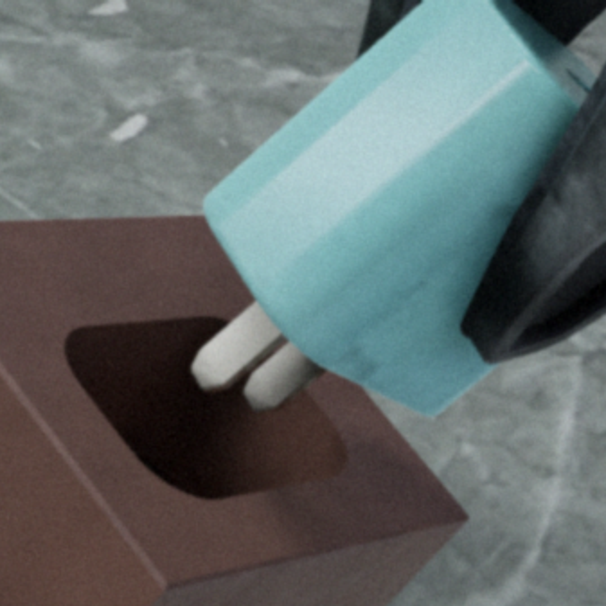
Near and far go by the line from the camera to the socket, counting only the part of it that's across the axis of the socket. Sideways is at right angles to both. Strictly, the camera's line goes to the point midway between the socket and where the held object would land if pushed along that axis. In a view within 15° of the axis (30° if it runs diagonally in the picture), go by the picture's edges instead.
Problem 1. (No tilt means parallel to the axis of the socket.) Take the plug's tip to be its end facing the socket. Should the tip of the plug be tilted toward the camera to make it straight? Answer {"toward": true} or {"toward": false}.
{"toward": false}

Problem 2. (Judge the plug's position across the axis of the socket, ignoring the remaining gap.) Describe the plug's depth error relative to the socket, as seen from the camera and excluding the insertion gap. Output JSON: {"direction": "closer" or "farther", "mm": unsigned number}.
{"direction": "closer", "mm": 3.3}

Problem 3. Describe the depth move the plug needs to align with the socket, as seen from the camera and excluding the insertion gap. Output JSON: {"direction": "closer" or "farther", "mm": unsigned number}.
{"direction": "farther", "mm": 3.3}

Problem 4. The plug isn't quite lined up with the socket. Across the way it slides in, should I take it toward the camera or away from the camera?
away

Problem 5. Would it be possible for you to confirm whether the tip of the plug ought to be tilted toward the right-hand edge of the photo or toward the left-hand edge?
It ought to be tilted toward the right-hand edge.

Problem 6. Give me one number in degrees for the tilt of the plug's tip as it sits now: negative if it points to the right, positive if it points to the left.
+9°
